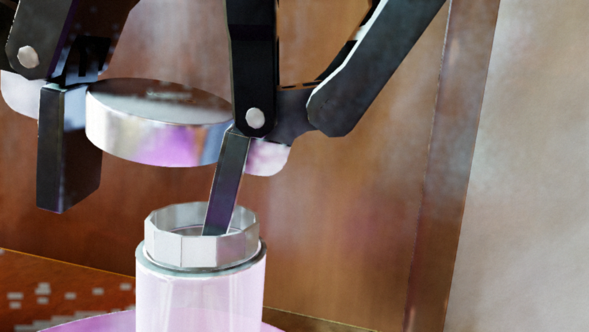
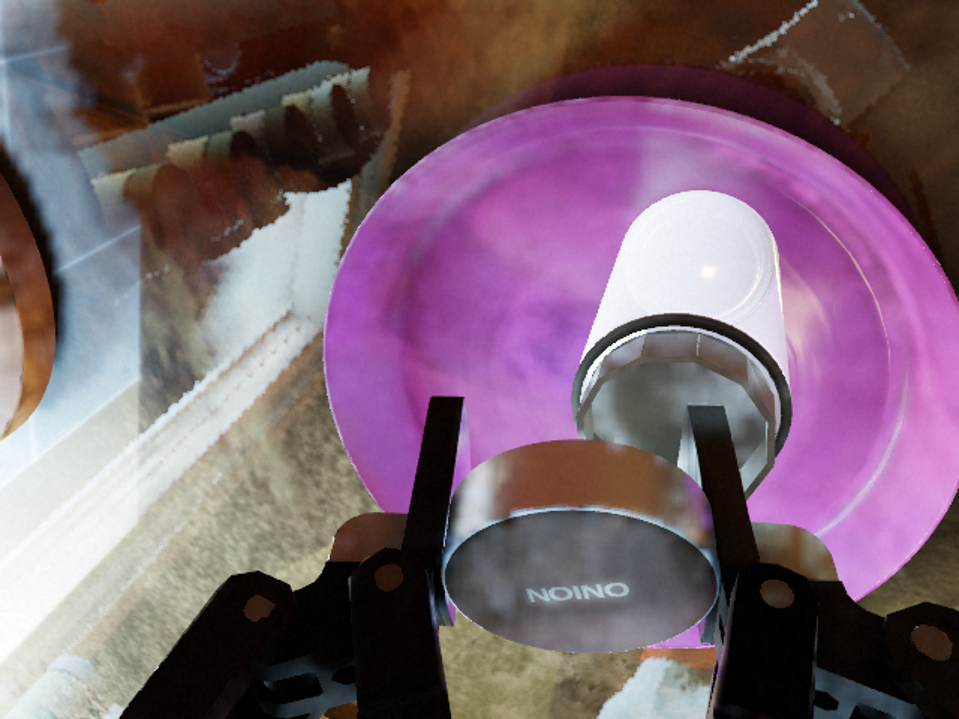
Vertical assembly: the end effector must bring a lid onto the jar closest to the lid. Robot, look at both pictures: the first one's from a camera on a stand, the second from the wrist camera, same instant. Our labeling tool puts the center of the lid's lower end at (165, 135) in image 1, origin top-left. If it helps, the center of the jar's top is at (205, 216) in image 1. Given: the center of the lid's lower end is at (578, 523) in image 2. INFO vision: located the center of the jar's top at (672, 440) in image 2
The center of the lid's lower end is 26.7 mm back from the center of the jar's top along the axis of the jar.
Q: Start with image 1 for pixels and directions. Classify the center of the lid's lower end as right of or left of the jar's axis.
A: left
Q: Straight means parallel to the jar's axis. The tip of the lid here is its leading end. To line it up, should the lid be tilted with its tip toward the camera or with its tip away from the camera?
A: Tilt it 17° with its tip toward the camera.
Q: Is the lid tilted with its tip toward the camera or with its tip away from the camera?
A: It's tilted 17° with its tip away from the camera.
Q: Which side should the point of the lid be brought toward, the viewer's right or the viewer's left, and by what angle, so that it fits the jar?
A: The viewer's right, 6°
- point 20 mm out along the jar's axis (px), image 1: (207, 158)
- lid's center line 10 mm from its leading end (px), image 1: (168, 106)
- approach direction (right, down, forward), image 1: [-0.08, 0.98, 0.17]
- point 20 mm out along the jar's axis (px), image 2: (663, 507)
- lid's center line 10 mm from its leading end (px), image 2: (578, 575)
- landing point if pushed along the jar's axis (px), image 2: (601, 434)
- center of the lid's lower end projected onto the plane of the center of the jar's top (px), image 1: (164, 214)
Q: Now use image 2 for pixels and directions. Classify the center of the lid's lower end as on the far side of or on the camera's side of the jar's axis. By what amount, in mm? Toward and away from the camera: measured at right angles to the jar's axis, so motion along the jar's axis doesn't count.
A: far side, 2.0 mm
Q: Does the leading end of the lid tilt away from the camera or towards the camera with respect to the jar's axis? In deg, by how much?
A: towards, 14°
